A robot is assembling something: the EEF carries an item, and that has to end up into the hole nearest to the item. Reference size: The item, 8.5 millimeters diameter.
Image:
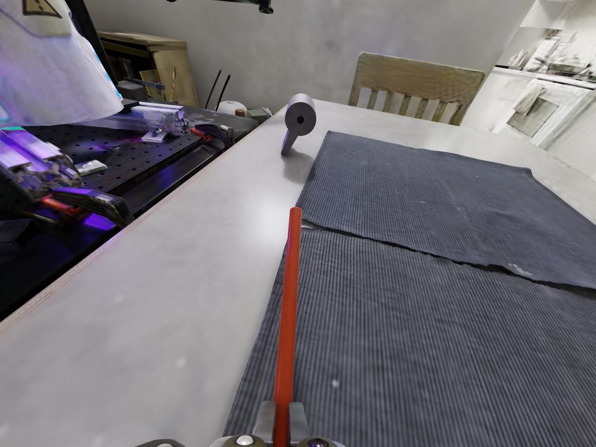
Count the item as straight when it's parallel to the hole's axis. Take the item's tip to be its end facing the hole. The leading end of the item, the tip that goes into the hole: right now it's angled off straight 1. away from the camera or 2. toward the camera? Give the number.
2

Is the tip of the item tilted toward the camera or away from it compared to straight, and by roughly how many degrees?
Toward the camera, 16.6°

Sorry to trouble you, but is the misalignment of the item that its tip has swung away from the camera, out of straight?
No

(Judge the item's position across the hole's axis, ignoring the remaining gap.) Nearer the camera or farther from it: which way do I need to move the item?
Farther from it.

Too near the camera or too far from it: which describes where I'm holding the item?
Too near the camera.

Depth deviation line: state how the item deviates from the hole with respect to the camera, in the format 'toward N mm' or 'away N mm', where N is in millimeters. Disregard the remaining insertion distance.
toward 6.3 mm
